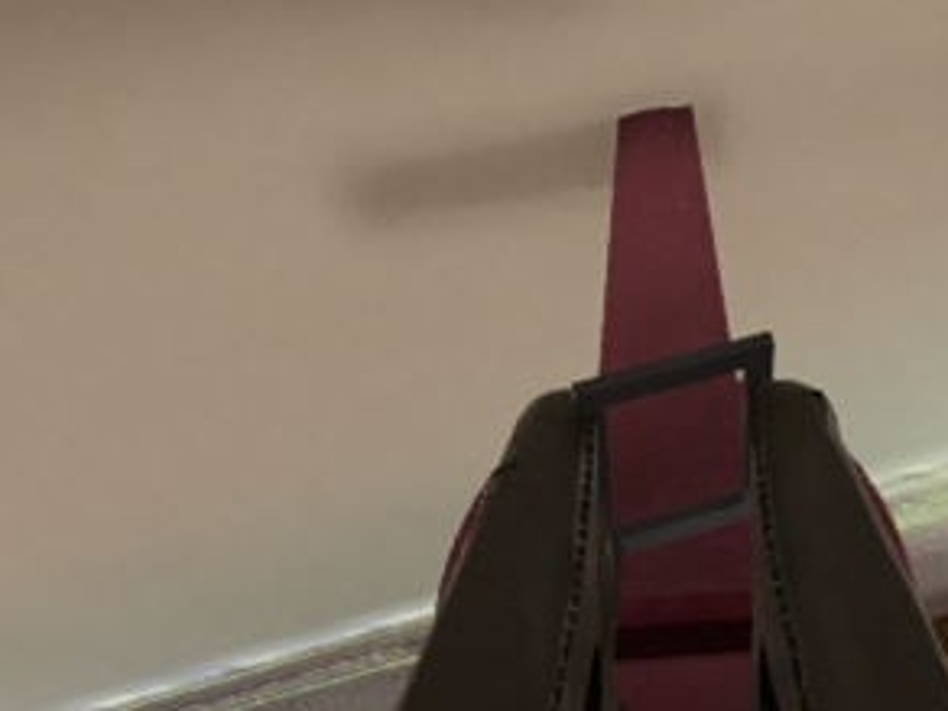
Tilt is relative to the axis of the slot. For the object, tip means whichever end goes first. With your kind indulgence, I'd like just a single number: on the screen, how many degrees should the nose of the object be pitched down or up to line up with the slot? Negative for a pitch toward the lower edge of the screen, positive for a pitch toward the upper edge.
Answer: +18°

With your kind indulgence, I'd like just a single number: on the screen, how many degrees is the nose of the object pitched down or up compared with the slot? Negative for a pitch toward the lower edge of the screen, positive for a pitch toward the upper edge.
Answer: -18°

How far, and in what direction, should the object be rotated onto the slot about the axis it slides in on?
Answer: 13 degrees clockwise

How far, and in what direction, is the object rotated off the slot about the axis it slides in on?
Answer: 13 degrees counterclockwise

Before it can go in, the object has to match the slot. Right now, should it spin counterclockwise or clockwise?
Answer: clockwise

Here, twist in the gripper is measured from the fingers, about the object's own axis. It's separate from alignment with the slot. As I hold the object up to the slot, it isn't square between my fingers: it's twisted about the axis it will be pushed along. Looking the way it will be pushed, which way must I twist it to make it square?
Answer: Clockwise

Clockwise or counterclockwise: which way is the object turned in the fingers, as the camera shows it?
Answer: counterclockwise

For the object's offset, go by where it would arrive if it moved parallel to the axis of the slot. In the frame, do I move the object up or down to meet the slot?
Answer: down

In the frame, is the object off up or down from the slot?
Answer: up
